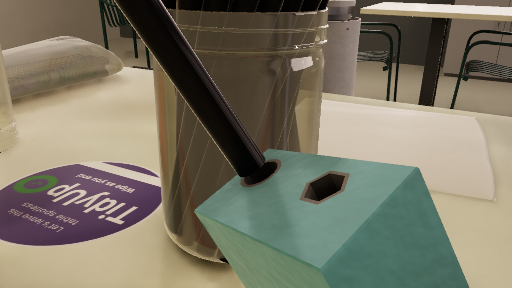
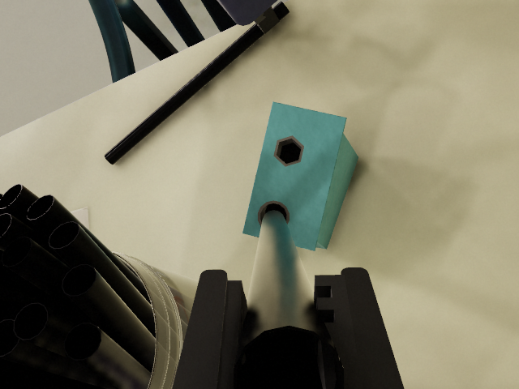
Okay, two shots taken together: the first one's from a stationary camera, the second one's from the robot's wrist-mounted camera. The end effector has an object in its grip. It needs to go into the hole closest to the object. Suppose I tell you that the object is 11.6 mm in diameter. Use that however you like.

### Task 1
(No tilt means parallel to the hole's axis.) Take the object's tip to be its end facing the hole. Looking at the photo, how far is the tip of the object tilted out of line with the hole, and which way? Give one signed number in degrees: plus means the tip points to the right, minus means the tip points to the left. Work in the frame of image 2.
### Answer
-4°
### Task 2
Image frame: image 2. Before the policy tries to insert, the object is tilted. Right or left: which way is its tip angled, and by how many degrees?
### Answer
Left, 4 degrees
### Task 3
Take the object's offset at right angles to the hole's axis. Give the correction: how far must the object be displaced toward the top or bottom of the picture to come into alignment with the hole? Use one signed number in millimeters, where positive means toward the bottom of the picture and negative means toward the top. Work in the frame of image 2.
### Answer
-2 mm
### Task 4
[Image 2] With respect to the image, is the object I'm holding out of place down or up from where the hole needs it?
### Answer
down
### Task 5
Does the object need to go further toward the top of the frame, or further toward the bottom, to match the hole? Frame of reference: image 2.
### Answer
Further toward the top
